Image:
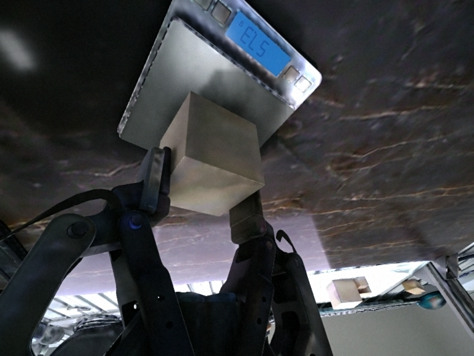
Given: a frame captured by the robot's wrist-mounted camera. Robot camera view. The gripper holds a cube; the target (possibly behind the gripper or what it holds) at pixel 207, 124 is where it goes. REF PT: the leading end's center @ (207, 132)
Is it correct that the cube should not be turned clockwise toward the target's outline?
No

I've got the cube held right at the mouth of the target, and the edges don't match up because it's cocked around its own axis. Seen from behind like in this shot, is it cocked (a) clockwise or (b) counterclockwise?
b

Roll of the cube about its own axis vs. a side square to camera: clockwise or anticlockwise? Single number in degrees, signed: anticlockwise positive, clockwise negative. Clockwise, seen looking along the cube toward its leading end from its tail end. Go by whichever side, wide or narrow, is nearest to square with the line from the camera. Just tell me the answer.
-28.5

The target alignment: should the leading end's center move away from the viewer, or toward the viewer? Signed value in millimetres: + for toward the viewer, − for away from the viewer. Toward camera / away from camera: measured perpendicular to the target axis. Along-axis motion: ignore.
0

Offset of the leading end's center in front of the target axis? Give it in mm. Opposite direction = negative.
0

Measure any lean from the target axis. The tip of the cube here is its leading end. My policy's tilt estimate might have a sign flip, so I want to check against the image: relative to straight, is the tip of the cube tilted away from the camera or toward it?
The tip is tilted toward the camera.

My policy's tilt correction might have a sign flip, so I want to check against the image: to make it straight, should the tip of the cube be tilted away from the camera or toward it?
The tip should be tilted away from the camera.

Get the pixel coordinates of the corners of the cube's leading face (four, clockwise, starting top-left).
(190, 90), (256, 124), (218, 162), (160, 140)

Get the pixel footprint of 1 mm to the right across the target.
1.3

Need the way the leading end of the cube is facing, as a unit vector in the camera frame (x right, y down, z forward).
[-0.06, -0.83, 0.55]

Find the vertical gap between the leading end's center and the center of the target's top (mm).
12

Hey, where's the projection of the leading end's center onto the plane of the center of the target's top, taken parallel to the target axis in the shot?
(207, 124)
